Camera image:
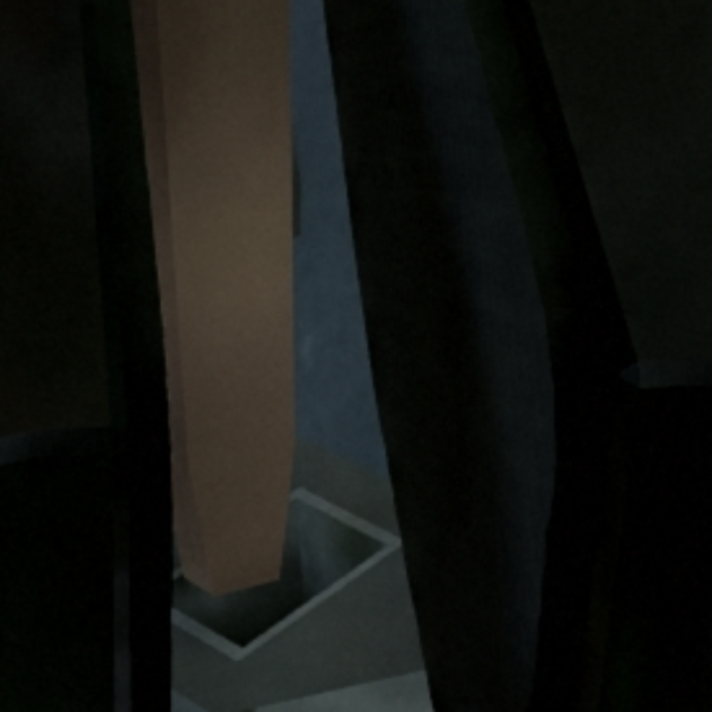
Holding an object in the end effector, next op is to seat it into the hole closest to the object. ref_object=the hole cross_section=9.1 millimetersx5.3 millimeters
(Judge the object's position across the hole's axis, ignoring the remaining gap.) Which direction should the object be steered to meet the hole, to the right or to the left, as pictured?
It should be steered to the right.
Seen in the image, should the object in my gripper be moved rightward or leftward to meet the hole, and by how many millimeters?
Rightward, 2 mm
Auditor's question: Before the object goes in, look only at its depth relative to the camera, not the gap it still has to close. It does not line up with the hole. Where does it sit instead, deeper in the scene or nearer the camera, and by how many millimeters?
Nearer the camera, 2 mm
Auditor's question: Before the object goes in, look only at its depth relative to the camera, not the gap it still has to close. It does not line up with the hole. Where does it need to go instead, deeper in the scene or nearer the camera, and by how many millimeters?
Deeper in the scene, 2 mm
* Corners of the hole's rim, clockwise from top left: (151, 595), (296, 497), (387, 545), (242, 648)
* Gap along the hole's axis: 0.1 cm
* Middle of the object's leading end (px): (231, 578)
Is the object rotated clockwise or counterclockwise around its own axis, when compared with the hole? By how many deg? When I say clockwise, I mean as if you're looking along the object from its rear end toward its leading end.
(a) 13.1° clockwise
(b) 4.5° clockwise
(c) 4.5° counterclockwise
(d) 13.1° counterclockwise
a
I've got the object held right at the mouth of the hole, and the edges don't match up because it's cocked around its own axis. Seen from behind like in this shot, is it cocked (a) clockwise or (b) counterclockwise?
a
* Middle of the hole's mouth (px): (270, 570)
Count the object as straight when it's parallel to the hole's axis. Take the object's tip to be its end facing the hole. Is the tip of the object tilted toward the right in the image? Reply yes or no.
no
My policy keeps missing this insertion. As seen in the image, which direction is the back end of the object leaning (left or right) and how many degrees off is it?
Right, 2.1 degrees
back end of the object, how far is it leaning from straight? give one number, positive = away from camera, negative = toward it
+14.4°
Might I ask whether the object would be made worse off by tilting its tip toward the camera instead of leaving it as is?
Yes
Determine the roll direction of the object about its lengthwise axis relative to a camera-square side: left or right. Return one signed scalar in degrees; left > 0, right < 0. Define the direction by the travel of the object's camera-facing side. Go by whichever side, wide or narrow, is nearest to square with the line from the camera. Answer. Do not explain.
-31.4
